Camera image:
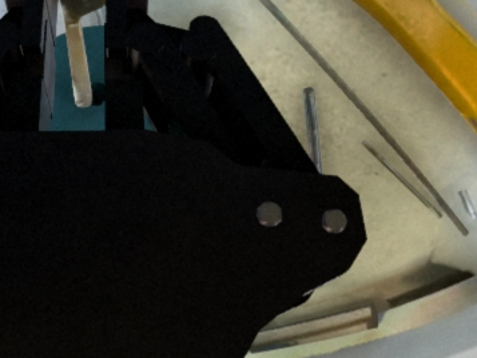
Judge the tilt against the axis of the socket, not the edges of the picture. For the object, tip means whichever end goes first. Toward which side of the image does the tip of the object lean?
Left

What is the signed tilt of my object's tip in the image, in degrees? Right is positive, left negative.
-5°

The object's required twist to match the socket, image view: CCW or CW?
CW

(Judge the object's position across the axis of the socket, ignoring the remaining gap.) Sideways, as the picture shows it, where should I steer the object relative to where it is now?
Further right

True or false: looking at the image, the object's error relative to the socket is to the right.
False

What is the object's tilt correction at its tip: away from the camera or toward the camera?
The tip needs 3° away from the camera.

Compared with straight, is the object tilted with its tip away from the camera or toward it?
It's tilted with its tip toward the camera.

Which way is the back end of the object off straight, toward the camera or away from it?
Away from the camera, by 3°.

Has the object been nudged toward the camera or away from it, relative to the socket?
Toward it

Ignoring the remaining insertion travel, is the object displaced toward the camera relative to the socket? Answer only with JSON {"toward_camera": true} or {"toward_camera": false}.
{"toward_camera": true}
